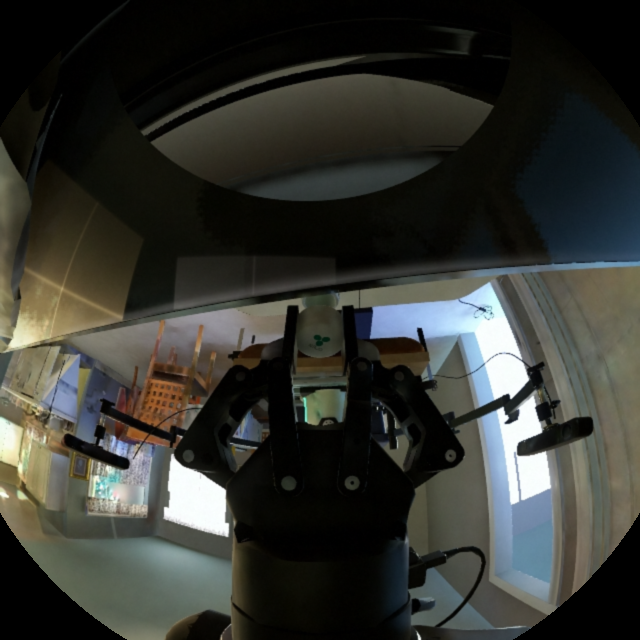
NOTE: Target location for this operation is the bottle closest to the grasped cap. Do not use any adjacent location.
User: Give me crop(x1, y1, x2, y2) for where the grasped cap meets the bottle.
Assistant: crop(260, 270, 370, 380)
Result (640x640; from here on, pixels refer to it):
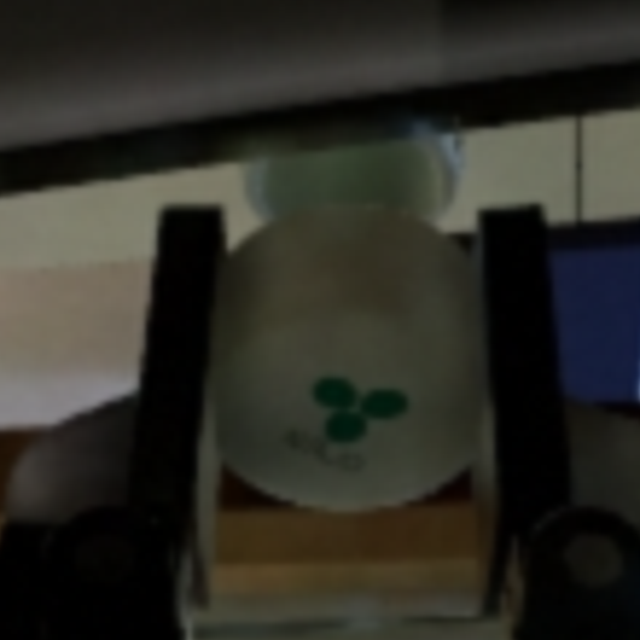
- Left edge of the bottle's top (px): (241, 189)
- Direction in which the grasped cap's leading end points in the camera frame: [-0.01, -0.67, 0.74]
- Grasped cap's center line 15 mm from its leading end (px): (348, 405)
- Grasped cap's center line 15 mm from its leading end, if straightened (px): (348, 424)
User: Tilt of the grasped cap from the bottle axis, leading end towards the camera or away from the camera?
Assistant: Away
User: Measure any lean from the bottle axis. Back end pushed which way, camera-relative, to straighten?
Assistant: Away from the camera.
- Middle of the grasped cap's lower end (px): (347, 304)
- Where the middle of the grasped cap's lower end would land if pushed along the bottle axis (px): (347, 186)
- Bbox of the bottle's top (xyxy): [243, 117, 456, 251]
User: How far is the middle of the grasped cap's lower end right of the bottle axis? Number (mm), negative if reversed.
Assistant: 0
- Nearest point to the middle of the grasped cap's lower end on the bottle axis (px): (351, 306)
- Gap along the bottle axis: 16 mm
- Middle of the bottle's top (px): (350, 188)
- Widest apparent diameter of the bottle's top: 214 px
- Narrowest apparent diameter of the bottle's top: 134 px
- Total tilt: 13°
